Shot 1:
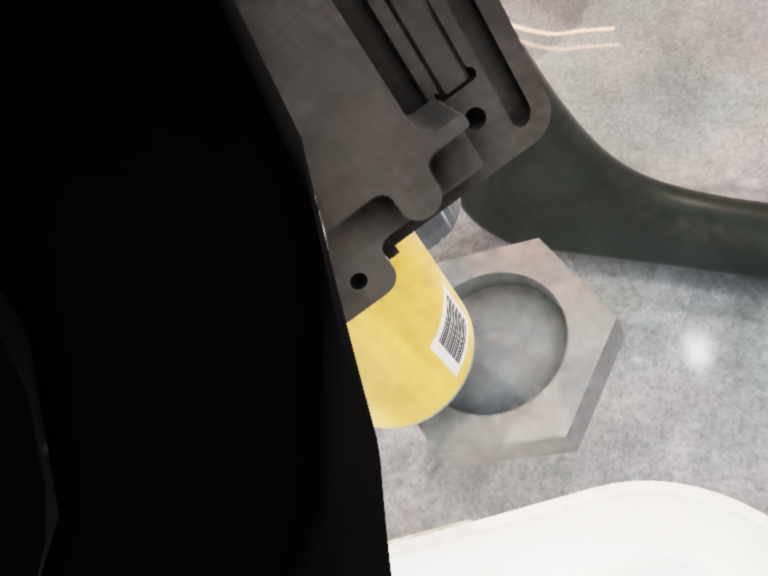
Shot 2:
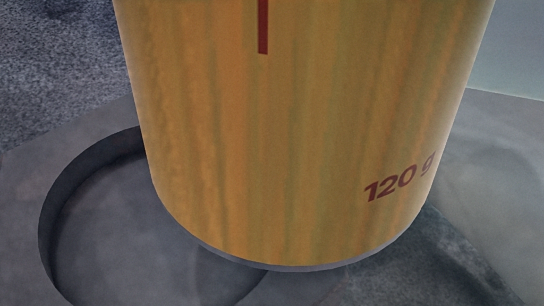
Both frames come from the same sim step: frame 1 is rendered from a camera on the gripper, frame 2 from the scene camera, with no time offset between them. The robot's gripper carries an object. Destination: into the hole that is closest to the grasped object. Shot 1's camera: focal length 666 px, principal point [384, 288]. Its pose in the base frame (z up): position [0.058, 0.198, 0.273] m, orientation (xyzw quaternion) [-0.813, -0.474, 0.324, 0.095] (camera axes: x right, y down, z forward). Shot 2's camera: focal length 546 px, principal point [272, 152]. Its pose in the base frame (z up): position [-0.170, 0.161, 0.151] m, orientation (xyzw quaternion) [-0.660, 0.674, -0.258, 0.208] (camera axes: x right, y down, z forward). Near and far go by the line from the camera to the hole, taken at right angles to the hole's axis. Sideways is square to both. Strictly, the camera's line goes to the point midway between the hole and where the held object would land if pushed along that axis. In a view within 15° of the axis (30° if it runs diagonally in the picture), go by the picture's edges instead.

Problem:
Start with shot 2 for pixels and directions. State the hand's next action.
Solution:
Tilt the object's top 2° right and 5° to the near side, pivoting on its leading end. Move the object 32 mm left and 3 mm to the far side. Then guide it straight in.
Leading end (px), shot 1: [397, 350]
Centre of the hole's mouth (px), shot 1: [489, 340]
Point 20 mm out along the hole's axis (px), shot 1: [473, 320]
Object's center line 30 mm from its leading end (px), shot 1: [368, 322]
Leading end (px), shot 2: [290, 152]
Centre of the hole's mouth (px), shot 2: [164, 211]
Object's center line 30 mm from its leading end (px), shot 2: [296, 48]
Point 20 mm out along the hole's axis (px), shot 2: [157, 168]
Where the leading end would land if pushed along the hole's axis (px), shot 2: [281, 216]
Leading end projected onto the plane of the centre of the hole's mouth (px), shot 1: [424, 375]
